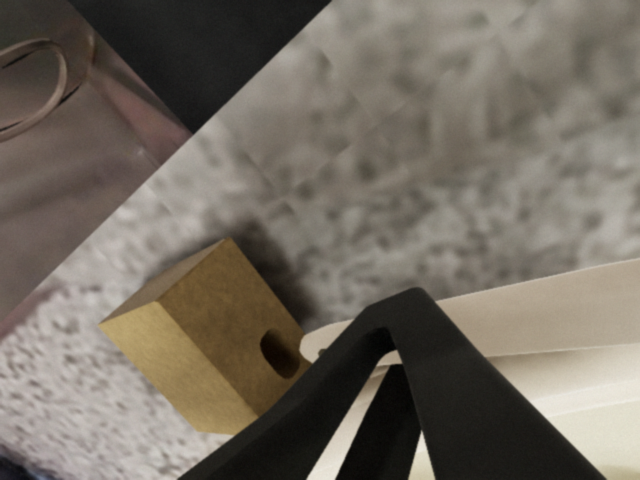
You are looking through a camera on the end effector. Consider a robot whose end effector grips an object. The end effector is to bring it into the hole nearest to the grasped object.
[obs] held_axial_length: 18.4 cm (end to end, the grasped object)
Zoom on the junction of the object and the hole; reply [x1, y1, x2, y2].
[230, 290, 350, 410]
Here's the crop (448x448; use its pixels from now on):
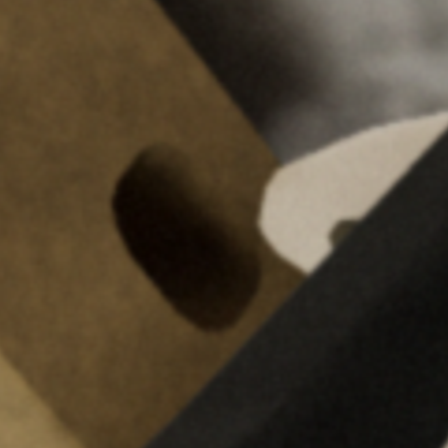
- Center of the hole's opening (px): (189, 237)
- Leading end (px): (280, 228)
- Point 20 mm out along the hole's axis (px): (382, 211)
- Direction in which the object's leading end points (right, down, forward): [-0.70, 0.28, 0.66]
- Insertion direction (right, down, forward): [-0.68, 0.27, 0.68]
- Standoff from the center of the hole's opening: 4 mm
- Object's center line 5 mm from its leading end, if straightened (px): (326, 222)
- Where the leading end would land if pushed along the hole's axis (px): (240, 233)

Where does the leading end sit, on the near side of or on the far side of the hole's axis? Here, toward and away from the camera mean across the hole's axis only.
Far side

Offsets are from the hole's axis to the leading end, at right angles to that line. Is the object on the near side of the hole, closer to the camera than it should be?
No
